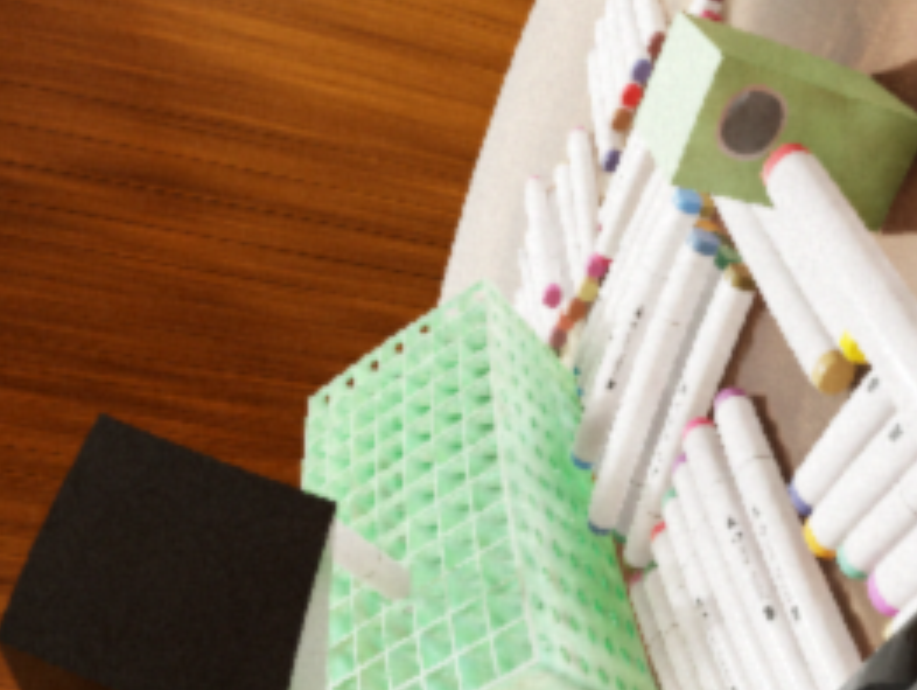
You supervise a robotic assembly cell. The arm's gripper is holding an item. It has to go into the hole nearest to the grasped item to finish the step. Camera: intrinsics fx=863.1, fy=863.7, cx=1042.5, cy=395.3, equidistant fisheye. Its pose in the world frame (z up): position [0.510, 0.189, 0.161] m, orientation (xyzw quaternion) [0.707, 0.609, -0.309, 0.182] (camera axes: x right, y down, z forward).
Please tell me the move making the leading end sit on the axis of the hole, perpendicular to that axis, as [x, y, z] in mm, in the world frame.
[-1.9, 2.0, 4.1]
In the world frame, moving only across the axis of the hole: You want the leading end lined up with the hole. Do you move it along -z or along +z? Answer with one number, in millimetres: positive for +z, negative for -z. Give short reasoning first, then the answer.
Move right ≈ -1.6 mm, along [-0.41, 0.45, -0.79]
Move down in the image ≈ -4.7 mm, along [0.54, -0.58, -0.61]
z: -1.6 × -0.79 + -4.7 × -0.61 = 4.1 mm
Answer: +4.1
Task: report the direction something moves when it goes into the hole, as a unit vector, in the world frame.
[-0.73, -0.68, 0.00]
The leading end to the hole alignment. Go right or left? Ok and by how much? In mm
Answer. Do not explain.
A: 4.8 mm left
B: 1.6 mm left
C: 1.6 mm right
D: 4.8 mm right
B
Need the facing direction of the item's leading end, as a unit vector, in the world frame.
[-0.83, -0.55, 0.10]
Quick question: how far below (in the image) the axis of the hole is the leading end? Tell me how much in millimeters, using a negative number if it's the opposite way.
+4.7
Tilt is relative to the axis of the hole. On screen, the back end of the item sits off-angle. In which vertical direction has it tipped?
Down
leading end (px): (785, 164)
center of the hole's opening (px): (752, 123)
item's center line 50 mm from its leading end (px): (863, 285)
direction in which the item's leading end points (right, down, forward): [-0.54, -0.71, 0.45]
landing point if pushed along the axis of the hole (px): (760, 136)
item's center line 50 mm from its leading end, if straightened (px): (861, 253)
